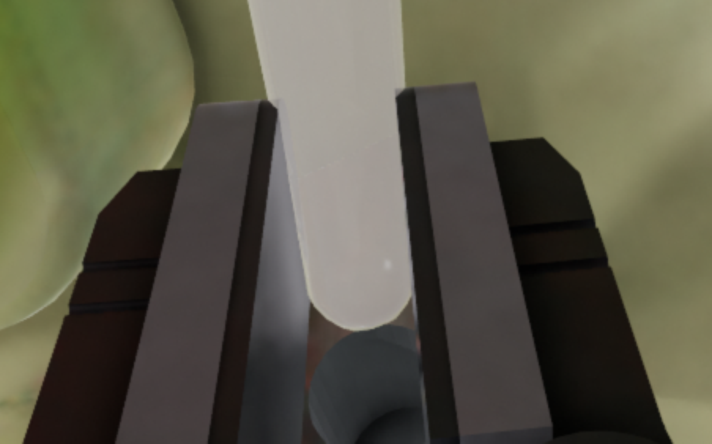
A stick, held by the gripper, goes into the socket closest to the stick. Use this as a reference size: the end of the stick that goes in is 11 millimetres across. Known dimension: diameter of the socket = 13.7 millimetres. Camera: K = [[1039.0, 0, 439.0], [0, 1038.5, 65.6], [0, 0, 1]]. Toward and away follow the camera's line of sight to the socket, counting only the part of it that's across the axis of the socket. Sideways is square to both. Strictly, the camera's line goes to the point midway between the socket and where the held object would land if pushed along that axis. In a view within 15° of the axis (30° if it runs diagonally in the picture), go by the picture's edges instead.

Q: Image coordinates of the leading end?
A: (366, 316)
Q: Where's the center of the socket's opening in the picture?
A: (379, 390)
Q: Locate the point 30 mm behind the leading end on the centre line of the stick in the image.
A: (330, 22)
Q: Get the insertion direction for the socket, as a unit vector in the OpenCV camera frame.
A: [0.12, 0.66, 0.74]
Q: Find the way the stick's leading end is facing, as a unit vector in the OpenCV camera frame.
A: [0.07, 0.89, 0.45]
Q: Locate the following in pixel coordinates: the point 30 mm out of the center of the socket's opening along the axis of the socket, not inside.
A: (312, 215)
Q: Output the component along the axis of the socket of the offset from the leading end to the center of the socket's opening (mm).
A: 7 mm
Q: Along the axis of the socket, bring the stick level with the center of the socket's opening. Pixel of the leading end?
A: (378, 348)
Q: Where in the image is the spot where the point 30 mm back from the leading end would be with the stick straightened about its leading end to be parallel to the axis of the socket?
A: (294, 114)
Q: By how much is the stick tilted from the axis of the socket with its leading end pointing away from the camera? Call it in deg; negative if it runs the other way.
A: -19
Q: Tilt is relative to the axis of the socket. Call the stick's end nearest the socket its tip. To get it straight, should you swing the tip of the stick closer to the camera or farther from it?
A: farther
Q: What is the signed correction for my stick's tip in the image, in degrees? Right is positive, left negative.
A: 10°
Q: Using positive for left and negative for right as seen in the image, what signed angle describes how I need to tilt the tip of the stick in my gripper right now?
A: -10°
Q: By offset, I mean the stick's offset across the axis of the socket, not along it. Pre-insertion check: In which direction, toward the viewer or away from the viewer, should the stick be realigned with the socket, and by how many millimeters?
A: Toward the viewer, 4 mm
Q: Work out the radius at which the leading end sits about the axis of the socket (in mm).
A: 4 mm
